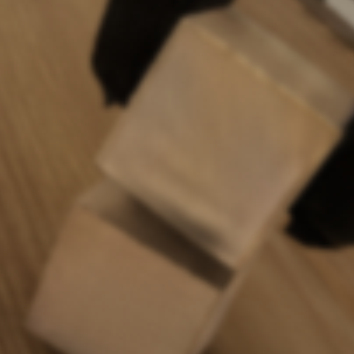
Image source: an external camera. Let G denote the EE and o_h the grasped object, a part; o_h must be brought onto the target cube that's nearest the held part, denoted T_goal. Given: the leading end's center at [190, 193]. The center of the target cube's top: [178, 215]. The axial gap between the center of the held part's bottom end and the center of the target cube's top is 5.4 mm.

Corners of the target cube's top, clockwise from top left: [71, 199], [142, 152], [270, 230], [223, 293]
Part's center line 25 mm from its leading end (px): [268, 78]
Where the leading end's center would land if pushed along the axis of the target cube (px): [178, 217]
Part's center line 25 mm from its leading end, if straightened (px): [254, 71]
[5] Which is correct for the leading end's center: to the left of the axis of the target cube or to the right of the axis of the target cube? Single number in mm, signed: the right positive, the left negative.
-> 0
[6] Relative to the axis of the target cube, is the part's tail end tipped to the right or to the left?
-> Right
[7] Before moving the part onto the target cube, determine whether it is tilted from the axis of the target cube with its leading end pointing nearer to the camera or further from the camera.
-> Nearer
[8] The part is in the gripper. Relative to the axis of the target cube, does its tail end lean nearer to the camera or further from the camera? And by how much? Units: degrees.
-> Further, 3°
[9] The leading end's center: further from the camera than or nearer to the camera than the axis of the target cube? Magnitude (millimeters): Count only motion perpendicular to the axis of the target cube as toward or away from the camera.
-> 0 mm
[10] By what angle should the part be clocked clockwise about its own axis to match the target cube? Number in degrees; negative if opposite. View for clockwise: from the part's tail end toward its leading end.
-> +1
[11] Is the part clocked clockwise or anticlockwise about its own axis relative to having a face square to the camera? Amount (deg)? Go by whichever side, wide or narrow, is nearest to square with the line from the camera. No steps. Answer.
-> Clockwise, 7°
